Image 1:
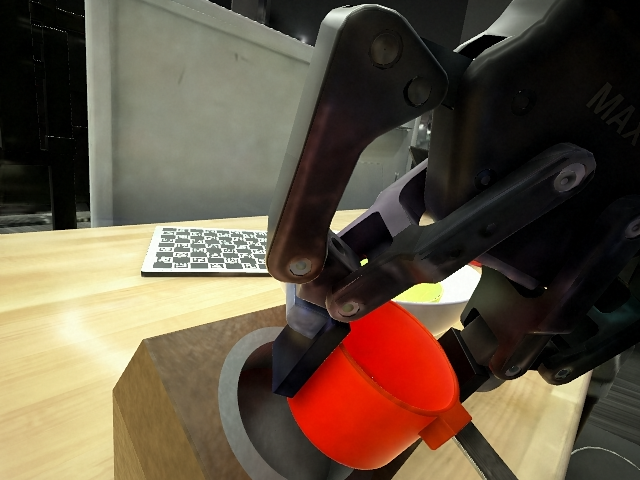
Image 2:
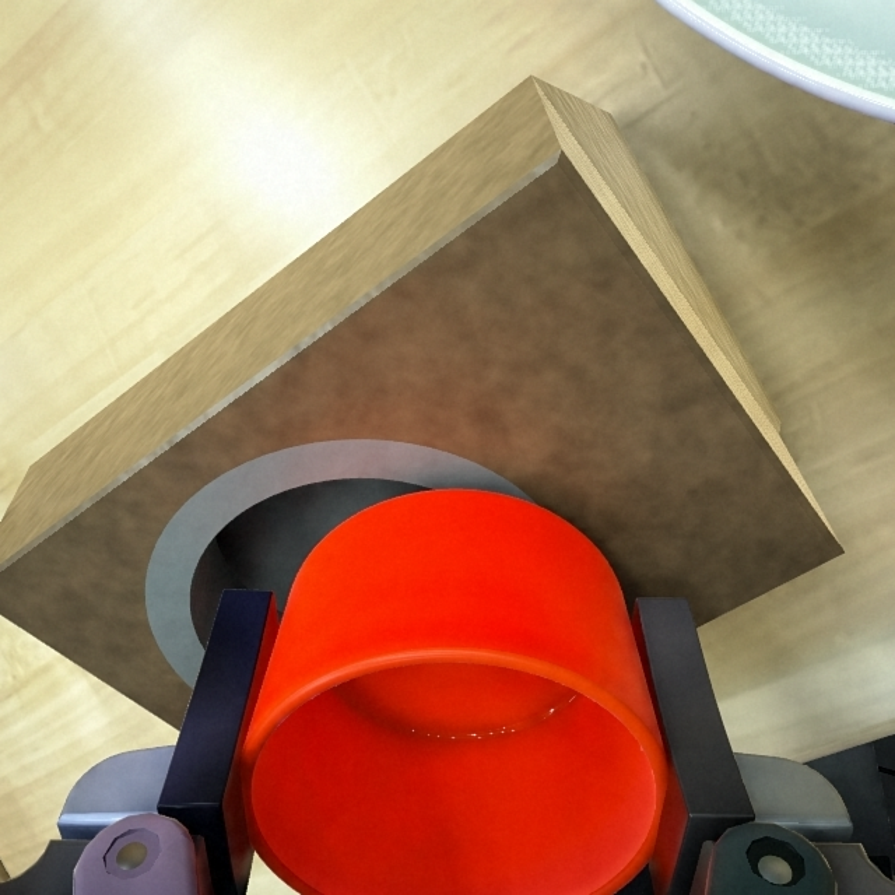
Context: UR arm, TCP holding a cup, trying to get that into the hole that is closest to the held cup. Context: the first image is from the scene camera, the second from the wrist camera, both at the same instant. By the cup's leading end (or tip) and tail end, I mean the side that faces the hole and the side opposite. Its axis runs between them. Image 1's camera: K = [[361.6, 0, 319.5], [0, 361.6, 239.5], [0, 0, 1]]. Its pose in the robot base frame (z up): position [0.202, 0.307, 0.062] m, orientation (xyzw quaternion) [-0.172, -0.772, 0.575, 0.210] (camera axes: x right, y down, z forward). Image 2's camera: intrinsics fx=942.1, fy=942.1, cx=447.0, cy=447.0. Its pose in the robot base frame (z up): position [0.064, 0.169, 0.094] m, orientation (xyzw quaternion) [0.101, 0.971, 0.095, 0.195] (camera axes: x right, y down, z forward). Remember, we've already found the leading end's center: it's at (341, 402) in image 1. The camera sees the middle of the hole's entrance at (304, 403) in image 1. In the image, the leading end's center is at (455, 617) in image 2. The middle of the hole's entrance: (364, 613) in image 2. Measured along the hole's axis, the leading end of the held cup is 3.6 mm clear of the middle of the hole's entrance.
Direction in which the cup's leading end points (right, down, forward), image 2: [0.02, -0.52, 0.85]

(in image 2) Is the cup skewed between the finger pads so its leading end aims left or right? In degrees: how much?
0°

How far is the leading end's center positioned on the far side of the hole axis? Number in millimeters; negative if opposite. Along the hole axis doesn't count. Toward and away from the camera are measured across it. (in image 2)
-2.6

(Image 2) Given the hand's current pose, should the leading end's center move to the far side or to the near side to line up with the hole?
Far side
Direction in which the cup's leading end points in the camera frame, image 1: [-0.50, 0.76, 0.41]

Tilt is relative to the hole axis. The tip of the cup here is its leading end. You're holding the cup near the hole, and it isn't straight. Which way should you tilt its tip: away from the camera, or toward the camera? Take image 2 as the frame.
toward

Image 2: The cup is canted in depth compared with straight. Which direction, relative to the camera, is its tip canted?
Away from the camera
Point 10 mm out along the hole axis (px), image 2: (361, 662)
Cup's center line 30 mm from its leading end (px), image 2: (452, 778)
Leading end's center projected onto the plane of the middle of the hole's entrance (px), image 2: (454, 600)
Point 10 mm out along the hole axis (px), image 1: (320, 389)

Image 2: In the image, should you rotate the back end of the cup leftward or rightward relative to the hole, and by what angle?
Rightward, 3°

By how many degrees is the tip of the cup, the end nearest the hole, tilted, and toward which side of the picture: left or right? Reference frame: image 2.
3° to the right
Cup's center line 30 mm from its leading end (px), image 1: (386, 352)
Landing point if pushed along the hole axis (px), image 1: (335, 406)

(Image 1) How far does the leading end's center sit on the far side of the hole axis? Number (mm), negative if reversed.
12.0

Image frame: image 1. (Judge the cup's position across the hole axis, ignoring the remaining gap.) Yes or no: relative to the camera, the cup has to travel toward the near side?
Yes
